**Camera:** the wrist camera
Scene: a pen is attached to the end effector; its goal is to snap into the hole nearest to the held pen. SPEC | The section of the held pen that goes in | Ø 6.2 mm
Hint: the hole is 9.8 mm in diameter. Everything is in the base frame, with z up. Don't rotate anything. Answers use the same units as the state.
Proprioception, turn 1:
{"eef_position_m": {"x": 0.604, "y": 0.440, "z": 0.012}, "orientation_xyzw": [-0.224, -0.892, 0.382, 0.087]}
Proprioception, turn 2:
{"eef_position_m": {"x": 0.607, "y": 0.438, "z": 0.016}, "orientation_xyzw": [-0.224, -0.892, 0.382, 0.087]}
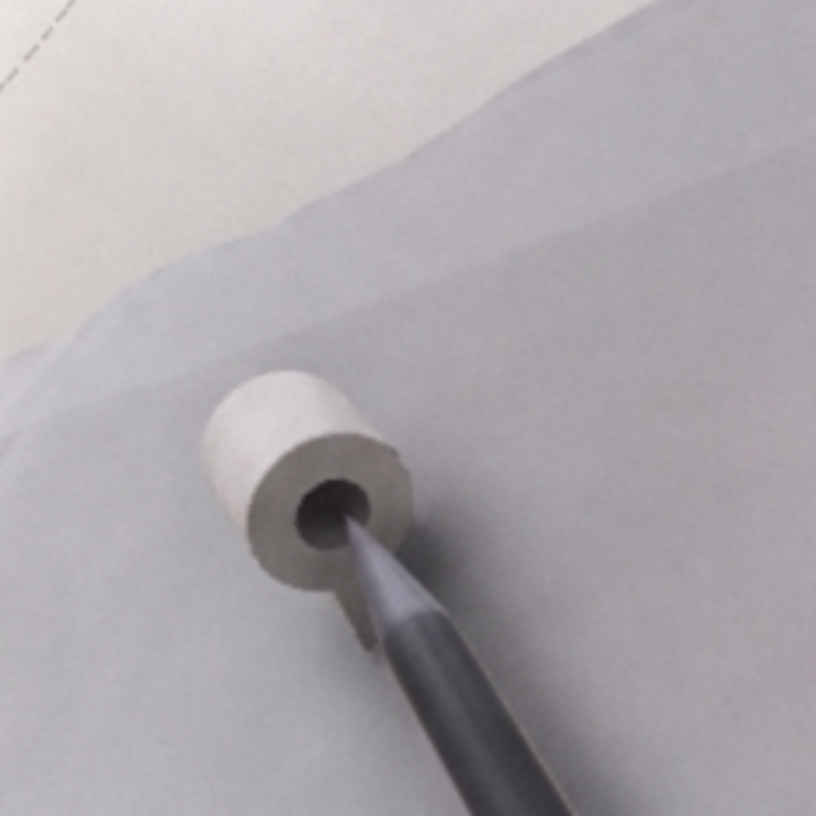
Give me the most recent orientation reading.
[-0.224, -0.892, 0.382, 0.087]
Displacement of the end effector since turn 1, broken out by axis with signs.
{"x": 0.003, "y": -0.002, "z": 0.004}
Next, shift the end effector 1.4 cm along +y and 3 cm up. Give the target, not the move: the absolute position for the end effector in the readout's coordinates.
{"x": 0.607, "y": 0.452, "z": 0.046}
